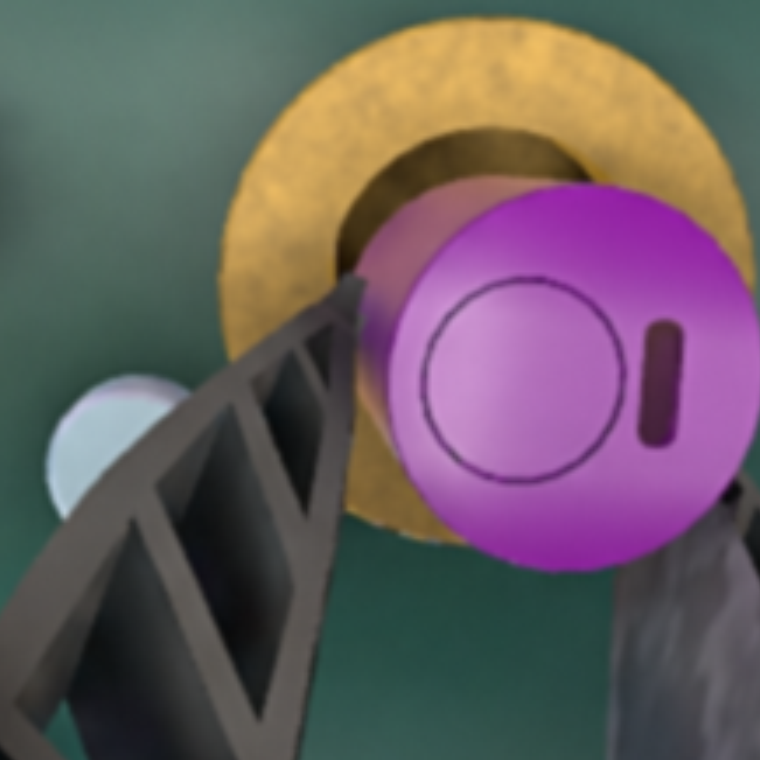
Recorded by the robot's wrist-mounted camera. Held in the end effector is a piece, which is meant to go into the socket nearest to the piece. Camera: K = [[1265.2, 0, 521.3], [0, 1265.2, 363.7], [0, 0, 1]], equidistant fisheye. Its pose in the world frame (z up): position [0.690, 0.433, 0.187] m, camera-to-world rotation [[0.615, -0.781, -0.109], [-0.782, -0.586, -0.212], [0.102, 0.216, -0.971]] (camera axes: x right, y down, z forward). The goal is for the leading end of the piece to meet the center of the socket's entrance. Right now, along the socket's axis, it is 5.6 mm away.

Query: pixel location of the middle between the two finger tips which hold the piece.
(538, 277)

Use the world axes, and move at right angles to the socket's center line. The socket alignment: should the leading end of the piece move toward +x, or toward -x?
+x

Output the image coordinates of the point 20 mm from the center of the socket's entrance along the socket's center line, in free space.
(511, 331)

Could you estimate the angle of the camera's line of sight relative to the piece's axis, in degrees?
14°

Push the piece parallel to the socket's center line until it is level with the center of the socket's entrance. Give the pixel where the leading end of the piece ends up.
(487, 314)

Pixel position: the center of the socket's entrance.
(491, 291)

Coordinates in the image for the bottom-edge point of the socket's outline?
(492, 450)

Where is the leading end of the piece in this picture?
(491, 325)

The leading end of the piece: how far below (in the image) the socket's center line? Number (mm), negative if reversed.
2.2

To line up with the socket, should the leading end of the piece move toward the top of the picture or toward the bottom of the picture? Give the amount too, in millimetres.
up, 2.2 mm

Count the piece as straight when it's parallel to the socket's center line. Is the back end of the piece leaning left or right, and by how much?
Right, 8°

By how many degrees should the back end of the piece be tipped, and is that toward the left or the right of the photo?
8°, toward the left.

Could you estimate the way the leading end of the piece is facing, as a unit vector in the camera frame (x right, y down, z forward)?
[-0.23, -0.16, 0.96]

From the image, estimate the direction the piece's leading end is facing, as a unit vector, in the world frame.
[-0.12, 0.07, -0.99]

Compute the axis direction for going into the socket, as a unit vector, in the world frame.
[0.00, 0.00, -1.00]

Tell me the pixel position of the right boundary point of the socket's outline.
(653, 289)

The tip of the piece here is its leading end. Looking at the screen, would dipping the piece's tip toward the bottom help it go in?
No

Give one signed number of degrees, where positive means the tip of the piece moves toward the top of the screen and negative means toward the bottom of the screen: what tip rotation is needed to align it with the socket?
3

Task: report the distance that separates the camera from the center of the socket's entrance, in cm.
12.1 cm
